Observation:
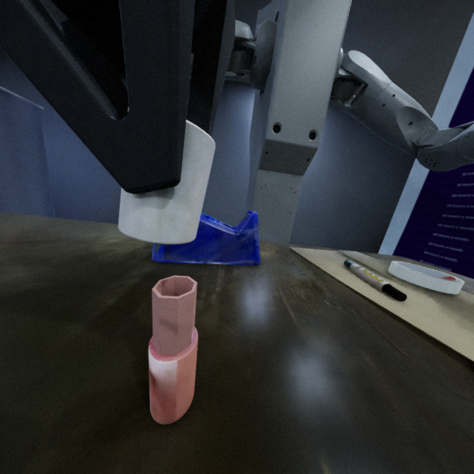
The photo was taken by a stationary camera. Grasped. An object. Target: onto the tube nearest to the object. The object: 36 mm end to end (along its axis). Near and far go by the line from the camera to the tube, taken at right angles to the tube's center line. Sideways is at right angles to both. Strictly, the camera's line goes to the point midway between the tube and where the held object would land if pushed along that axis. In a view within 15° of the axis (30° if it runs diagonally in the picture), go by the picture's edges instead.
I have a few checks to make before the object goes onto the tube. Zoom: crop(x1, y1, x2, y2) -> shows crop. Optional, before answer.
crop(20, 150, 260, 390)
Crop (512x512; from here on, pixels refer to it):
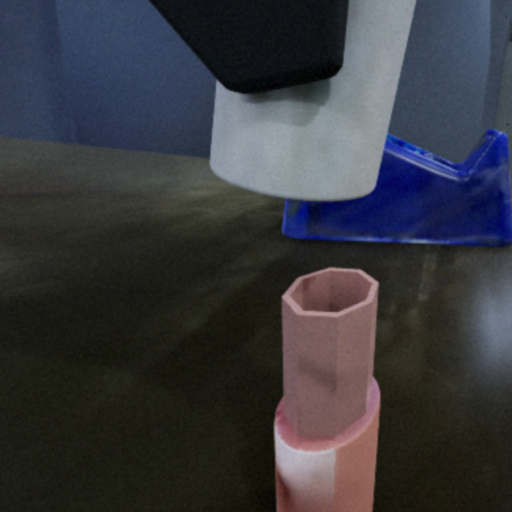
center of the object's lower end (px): (301, 175)
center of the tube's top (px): (333, 289)
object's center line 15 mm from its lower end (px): (314, 92)
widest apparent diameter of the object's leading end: 166 px
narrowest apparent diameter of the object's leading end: 45 px
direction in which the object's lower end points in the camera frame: [-0.27, 0.93, 0.23]
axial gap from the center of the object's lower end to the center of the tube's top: 29 mm
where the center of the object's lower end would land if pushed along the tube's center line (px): (302, 315)
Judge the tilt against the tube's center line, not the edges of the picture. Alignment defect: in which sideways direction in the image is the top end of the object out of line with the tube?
Right
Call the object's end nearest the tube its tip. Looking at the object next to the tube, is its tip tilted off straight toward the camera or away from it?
Its tip is tilted off away from the camera.
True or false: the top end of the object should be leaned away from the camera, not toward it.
True
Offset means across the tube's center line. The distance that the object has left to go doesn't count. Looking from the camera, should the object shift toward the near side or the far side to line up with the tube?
Far side
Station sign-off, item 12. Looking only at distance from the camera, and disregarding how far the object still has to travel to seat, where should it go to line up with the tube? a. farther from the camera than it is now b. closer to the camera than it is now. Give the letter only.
a
